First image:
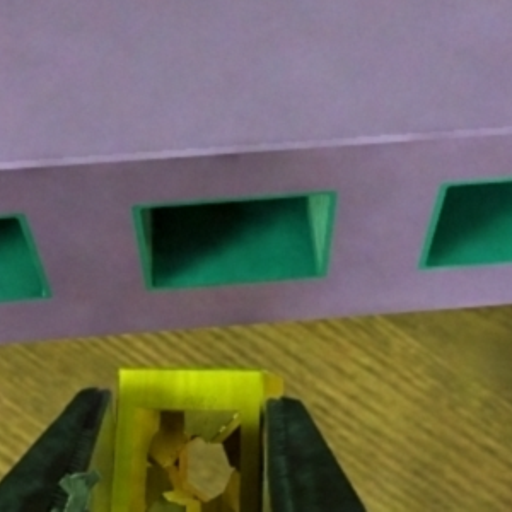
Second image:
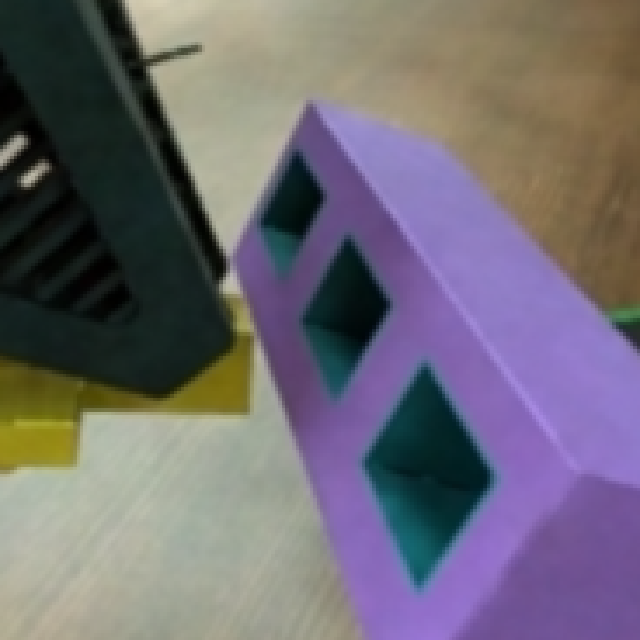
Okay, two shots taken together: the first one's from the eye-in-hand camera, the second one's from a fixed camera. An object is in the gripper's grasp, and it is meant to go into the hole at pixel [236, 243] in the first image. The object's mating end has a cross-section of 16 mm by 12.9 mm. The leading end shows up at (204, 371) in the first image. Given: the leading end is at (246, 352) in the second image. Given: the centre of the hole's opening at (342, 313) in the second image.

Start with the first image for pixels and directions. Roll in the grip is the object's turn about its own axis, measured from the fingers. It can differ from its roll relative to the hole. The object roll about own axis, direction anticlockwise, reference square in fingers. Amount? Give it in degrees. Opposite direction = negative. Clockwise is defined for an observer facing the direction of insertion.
+12
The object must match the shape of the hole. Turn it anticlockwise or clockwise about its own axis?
clockwise
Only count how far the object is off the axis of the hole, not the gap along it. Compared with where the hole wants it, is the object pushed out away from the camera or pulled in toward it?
Pushed out
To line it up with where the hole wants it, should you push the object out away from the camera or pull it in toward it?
Pull in
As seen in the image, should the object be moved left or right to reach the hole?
Right
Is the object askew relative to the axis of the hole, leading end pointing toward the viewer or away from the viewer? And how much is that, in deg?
20° toward
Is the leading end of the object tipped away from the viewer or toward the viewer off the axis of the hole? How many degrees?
20° toward
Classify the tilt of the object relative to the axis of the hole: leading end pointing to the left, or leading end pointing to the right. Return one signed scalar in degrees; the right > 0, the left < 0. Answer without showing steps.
+6
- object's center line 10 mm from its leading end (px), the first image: (200, 466)
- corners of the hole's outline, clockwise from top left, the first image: (139, 208), (329, 194), (320, 275), (152, 287)
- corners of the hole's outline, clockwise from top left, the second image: (348, 234), (391, 306), (335, 400), (300, 320)
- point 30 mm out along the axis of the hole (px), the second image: (149, 256)
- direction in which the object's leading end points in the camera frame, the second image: [1.00, 0.02, 0.00]
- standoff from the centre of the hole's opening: 0.83 cm
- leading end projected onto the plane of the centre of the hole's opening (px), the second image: (295, 366)
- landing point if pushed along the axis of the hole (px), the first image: (200, 305)
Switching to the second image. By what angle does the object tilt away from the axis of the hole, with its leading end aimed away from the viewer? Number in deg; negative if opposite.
-16
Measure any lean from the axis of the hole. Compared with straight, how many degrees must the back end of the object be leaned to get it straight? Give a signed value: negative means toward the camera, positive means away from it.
-16°
